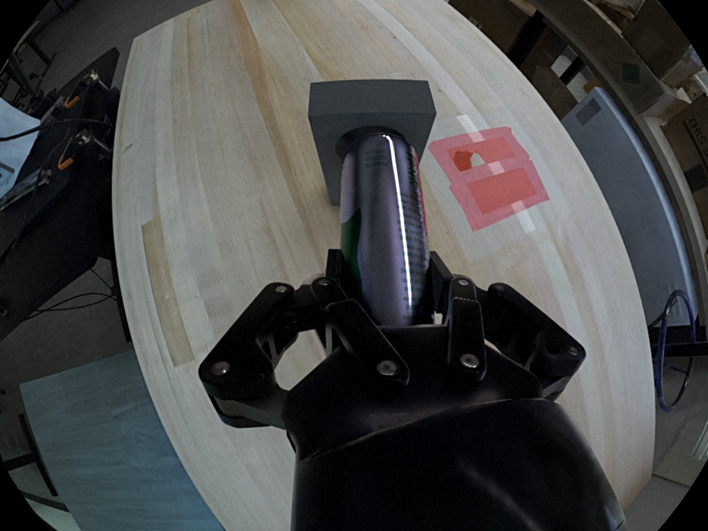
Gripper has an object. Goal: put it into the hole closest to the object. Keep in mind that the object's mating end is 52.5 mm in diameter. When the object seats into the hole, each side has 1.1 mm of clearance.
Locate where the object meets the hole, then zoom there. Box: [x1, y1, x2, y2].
[220, 80, 540, 400]
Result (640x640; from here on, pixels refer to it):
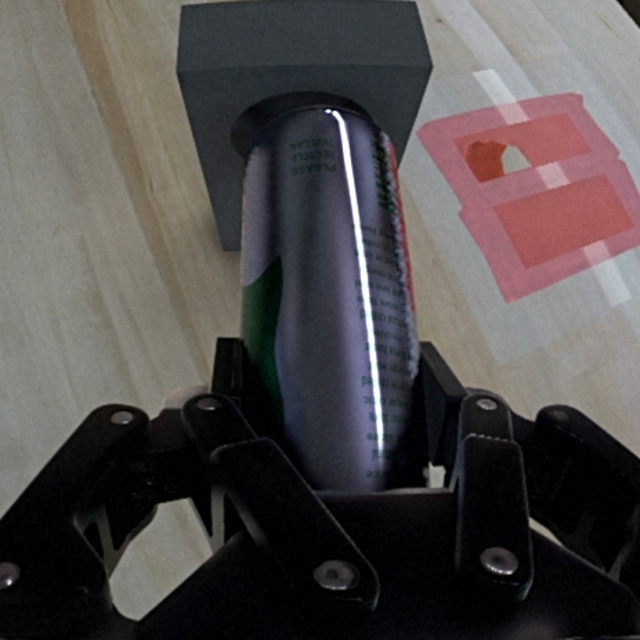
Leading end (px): (318, 147)
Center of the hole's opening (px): (303, 136)
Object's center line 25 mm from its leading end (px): (322, 202)
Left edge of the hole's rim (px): (231, 142)
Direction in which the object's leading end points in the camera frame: [0.00, -0.94, 0.33]
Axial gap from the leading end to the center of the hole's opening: 10.5 mm
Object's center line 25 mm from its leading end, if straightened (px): (323, 208)
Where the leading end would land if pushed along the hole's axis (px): (316, 124)
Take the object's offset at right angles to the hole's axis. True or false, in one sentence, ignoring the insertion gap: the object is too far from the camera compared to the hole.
False, it is not too far from the camera.
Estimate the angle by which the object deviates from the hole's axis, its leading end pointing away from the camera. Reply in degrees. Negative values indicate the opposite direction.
9
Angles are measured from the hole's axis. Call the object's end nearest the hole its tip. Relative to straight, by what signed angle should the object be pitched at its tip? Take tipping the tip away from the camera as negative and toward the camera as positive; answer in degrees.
+9°
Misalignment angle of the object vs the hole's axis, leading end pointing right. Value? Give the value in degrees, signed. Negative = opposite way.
1
